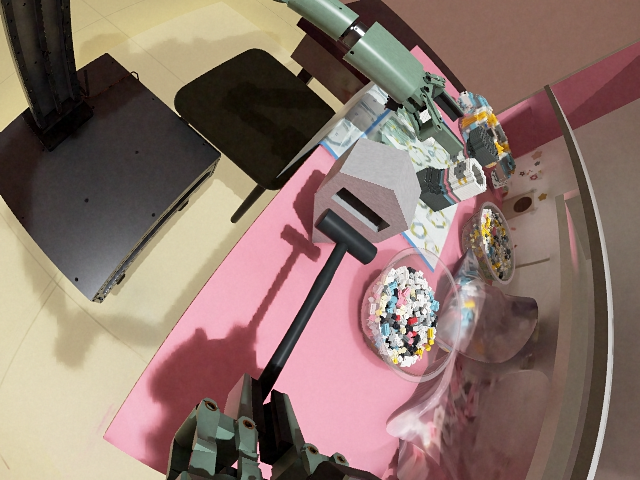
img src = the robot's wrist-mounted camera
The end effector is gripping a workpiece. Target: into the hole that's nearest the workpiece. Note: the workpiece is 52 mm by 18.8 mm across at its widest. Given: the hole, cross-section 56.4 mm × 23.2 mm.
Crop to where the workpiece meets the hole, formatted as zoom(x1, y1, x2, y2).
zoom(120, 100, 480, 460)
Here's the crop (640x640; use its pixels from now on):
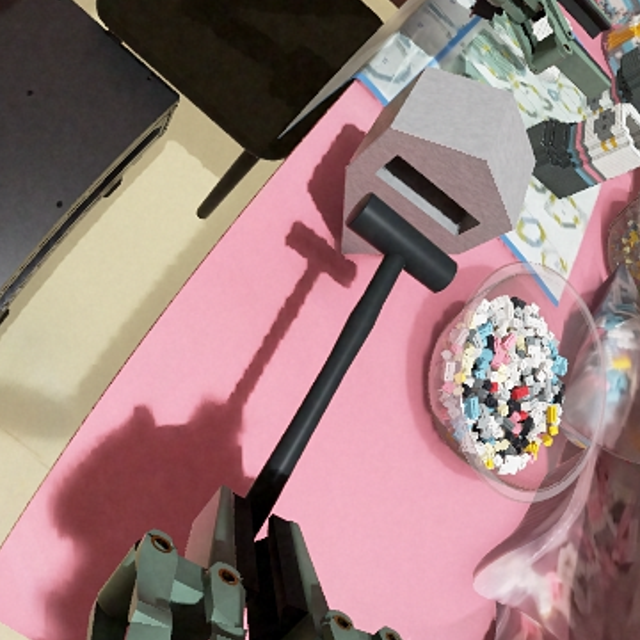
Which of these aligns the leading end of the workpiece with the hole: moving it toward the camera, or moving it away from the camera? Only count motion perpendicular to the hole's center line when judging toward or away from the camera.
Away
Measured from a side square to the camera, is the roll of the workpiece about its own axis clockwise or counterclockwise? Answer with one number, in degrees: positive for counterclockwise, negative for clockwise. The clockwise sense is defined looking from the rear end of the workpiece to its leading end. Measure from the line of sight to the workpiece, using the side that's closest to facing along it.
-20.6
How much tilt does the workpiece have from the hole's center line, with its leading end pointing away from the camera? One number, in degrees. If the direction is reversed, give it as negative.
-3.7
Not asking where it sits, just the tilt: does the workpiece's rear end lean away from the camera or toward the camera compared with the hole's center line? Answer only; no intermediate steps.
Away
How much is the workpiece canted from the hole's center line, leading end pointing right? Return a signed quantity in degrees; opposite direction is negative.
2.4
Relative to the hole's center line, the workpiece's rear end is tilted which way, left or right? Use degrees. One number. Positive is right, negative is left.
-2.4
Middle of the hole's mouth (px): [428, 197]
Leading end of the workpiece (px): [412, 228]
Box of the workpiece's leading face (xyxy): [366, 190, 455, 262]
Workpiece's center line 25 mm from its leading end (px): [387, 272]
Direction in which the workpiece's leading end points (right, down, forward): [0.46, -0.78, 0.42]
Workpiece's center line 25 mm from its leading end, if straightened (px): [390, 272]
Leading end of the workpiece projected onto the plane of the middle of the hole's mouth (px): [435, 178]
